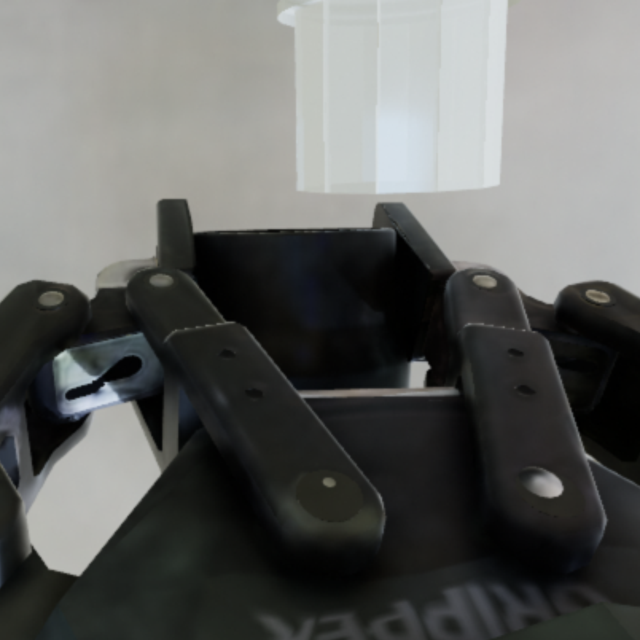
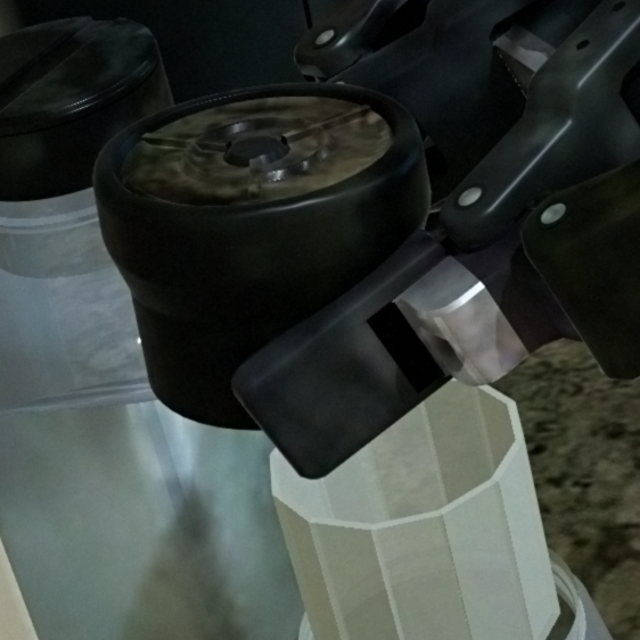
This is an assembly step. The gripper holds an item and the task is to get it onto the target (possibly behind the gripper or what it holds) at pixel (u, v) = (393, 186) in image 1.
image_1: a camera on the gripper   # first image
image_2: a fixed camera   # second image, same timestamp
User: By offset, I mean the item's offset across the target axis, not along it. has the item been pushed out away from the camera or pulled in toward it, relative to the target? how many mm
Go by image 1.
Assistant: pushed out away from the camera, 1.8 mm
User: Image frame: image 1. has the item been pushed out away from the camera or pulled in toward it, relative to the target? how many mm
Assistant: pushed out away from the camera, 1.8 mm
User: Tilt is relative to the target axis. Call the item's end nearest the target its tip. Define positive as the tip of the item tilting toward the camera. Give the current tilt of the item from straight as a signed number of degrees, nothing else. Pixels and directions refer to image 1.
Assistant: -6
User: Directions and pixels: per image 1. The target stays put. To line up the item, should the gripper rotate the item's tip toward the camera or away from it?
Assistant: Rotate the tip 6° toward the camera.
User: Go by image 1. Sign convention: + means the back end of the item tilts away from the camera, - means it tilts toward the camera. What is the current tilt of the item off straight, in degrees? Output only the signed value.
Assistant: -6
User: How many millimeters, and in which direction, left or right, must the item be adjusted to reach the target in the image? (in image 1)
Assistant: 22.8 mm, right
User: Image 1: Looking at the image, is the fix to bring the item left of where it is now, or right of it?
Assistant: The fix is to bring it right.
